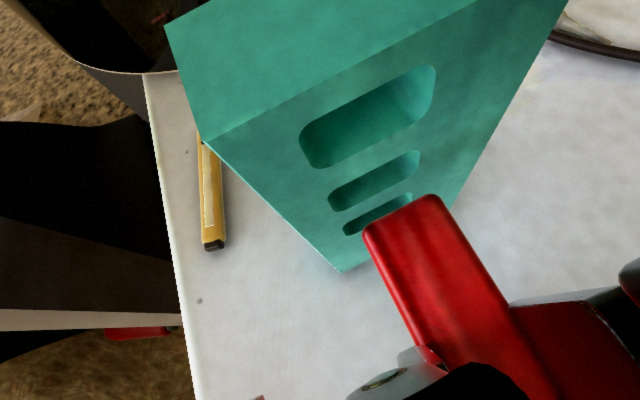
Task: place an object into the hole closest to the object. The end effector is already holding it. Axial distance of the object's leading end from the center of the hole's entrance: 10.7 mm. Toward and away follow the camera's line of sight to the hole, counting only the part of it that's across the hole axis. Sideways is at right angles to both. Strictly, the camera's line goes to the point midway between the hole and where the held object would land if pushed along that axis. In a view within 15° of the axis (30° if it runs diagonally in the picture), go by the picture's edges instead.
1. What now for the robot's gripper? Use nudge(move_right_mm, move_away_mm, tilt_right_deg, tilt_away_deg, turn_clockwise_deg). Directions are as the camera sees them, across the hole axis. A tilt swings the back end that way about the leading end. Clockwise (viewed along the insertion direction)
nudge(-0.7, 2.5, 2, -8, 2)

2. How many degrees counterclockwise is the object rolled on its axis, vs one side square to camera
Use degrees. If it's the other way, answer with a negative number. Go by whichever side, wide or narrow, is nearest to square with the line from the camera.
-8

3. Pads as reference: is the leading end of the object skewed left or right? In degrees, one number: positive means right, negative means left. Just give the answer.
-1

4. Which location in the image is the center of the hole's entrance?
(374,183)

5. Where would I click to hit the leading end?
(395,211)

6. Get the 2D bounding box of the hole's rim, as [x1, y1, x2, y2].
[324, 143, 422, 215]

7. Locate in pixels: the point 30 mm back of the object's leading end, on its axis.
(463,326)

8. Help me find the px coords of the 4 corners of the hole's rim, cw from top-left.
(324,194), (422,143), (416,173), (335,215)

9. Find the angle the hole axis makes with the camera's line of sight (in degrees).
67 degrees

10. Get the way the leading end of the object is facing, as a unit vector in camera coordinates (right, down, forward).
[-0.43, -0.85, 0.30]

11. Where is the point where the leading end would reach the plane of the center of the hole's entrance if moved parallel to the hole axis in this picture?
(375,178)

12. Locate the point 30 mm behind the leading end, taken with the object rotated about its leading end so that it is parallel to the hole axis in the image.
(469,328)
